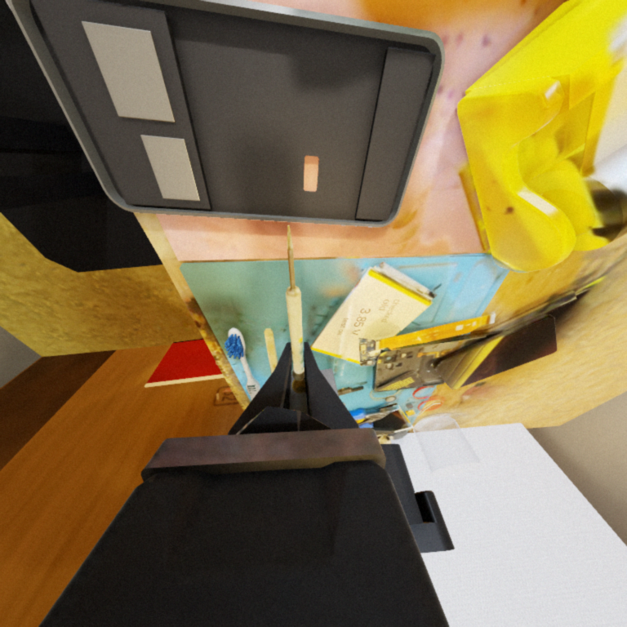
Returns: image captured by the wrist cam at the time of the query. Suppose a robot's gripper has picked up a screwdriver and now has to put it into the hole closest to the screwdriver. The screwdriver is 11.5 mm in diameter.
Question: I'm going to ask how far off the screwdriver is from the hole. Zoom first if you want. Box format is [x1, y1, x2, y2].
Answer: [230, 330, 330, 430]
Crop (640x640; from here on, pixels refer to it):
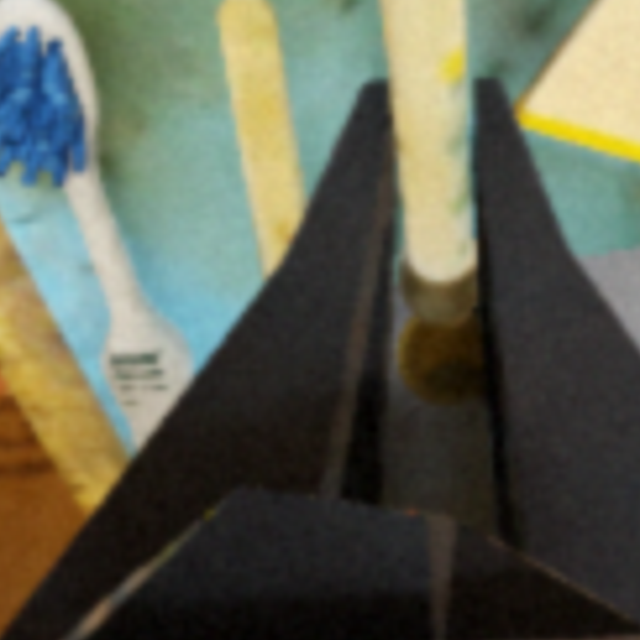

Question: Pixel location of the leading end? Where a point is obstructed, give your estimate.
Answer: [442, 298]

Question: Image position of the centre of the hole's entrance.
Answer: [449, 351]

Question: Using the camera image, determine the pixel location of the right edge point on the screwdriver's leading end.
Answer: [477, 294]

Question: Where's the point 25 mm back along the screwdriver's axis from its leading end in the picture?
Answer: [436, 206]

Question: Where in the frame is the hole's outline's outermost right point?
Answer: [494, 344]

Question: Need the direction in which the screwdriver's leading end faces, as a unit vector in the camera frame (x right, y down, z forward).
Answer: [-0.02, 0.70, 0.71]

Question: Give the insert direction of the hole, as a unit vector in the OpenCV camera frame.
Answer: [-0.02, 0.62, 0.78]

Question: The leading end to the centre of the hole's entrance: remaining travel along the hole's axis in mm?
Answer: 4 mm

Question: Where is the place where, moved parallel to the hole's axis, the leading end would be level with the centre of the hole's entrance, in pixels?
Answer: [443, 308]

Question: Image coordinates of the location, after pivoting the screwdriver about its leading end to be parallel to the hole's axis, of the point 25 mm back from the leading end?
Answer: [435, 226]

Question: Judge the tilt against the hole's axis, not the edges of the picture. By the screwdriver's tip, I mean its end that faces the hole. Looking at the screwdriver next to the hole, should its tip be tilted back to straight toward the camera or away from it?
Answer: Its tip should be tilted back away from the camera.

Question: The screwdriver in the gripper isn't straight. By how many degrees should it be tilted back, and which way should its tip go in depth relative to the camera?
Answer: 6°, tip away from the camera

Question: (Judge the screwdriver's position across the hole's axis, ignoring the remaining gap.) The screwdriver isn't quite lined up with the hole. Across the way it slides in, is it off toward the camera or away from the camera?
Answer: away

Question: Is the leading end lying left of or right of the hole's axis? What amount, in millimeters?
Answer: 0 mm
